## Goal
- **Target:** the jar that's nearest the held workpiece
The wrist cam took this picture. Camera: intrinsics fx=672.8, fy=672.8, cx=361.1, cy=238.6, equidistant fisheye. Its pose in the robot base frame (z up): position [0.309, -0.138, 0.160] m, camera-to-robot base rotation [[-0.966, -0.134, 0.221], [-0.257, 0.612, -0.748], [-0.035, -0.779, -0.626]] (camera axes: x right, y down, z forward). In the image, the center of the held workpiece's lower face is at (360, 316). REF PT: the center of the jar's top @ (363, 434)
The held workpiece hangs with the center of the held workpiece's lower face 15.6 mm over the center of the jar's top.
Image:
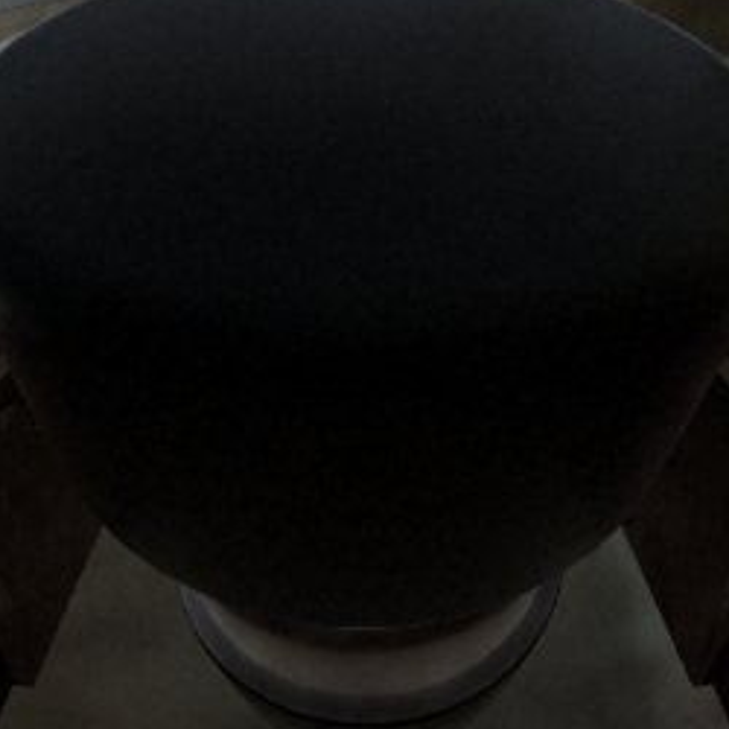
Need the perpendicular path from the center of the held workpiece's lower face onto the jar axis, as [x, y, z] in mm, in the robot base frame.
[0.2, 0.5, 0.0]
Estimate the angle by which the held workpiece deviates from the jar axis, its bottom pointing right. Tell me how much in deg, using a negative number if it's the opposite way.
-3
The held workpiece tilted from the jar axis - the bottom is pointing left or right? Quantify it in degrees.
Left, 3°
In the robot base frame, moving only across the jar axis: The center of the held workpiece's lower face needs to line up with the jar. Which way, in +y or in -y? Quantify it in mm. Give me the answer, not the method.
+y, 0.5 mm
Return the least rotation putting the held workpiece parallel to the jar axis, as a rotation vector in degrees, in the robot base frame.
[-2, 3, 0]
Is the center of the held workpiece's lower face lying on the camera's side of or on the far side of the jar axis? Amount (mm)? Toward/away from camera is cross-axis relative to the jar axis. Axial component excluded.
Far side, 0.4 mm
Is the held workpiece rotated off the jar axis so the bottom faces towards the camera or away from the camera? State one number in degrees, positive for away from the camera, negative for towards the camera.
-1
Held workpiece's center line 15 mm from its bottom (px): (365, 148)
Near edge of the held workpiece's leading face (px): (379, 631)
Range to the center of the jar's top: 6.4 cm
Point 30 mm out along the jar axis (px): (348, 161)
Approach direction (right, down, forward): [0.04, 0.78, 0.63]
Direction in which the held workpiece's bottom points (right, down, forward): [-0.02, 0.79, 0.61]
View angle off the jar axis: 35°
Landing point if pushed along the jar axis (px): (366, 430)
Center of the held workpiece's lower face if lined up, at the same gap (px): (356, 320)
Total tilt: 3°
